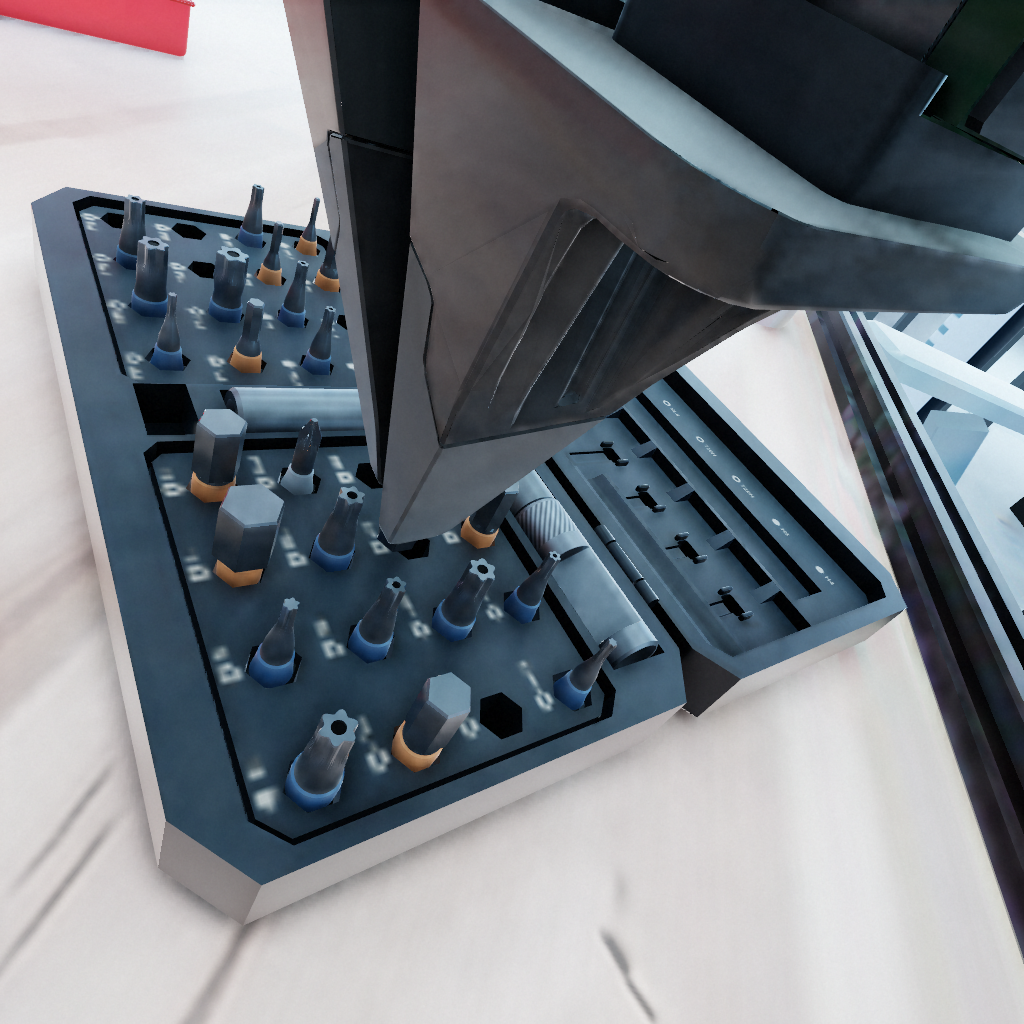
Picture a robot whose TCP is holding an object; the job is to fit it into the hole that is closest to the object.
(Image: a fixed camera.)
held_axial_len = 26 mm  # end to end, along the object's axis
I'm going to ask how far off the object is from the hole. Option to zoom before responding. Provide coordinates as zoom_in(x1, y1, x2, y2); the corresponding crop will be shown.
zoom_in(330, 490, 460, 620)
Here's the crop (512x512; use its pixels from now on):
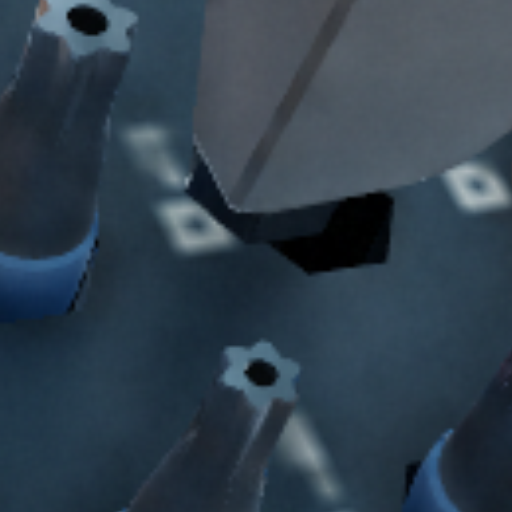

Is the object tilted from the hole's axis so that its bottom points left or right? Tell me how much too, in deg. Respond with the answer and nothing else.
3 deg left

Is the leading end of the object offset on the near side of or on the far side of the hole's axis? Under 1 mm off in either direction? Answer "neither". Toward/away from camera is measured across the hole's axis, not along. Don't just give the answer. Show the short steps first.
Bottom at (254, 189), hole at (318, 211)
Gap along the axis ≈ 2.8 mm
Pushed straight in, it lands at (237, 229)
Its miss has a component of 48.6 px to the near side
Scale that way ≈ 15.5 px/mm
Offset = 48.6 / 15.5 = 3.1 mm
=> Near side

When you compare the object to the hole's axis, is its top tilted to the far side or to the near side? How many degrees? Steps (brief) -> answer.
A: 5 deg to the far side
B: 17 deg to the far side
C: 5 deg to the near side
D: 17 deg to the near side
Bottom at (254, 189)
10 mm back along its center line: (328, 52)
If it were straight, that would be at (320, 33)
The difference has a component of 12.9 px to the near side
At about 15.59 px/mm, that's 12.9 / 15.59 = 0.8 mm
Its top leans asin(0.8 / 10) = 5° that way, so its bottom points to the far side
=> C
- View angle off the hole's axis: 45 deg
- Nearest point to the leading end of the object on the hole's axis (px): (337, 171)
